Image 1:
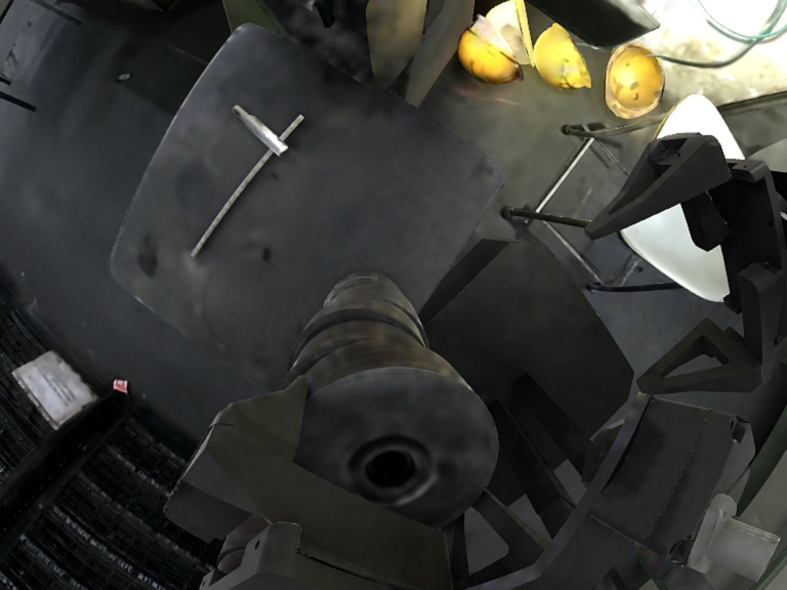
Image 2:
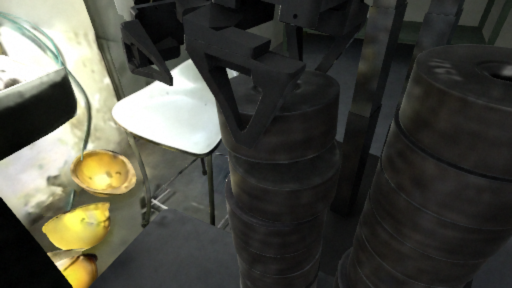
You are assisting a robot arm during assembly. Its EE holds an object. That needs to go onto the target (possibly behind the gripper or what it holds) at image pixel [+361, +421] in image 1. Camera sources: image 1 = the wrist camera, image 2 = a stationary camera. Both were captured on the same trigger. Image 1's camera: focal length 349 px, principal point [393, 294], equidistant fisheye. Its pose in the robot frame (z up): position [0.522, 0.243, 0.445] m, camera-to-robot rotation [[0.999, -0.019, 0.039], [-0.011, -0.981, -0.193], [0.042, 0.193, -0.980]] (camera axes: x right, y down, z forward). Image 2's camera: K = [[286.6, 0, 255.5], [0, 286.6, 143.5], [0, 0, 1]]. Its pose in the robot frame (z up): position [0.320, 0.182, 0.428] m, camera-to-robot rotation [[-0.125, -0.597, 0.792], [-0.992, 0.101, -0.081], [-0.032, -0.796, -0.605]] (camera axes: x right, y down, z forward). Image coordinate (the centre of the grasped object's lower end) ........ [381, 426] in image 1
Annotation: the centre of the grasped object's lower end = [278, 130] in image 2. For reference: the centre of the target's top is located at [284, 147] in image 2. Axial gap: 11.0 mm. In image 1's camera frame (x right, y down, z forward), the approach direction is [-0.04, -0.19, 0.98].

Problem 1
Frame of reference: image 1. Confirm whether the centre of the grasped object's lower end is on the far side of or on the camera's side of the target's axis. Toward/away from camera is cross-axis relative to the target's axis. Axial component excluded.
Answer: Camera's side
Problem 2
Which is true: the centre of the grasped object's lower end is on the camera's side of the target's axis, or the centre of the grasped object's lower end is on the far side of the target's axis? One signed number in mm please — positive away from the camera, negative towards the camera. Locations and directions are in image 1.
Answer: -4
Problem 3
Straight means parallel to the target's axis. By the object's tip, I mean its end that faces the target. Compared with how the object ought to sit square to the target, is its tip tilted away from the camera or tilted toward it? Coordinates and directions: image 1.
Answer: Away from the camera
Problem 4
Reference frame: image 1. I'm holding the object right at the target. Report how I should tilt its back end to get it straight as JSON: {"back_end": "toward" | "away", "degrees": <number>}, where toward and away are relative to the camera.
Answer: {"back_end": "away", "degrees": 2}
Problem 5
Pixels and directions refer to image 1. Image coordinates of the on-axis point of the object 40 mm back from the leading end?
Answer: [391, 471]
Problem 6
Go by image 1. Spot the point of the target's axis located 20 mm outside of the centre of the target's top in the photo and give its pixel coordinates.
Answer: [360, 441]
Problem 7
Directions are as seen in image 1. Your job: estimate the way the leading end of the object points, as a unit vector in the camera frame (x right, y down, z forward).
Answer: [-0.14, -0.15, 0.98]
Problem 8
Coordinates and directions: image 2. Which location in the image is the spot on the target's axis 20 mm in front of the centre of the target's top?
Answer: [284, 128]
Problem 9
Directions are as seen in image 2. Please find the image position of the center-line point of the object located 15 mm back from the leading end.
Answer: [277, 115]
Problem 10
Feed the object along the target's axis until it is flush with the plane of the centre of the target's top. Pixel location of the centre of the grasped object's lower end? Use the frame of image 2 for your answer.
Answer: [277, 140]
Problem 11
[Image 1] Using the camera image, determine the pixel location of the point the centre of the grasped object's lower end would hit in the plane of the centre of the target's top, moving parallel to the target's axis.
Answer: [380, 415]
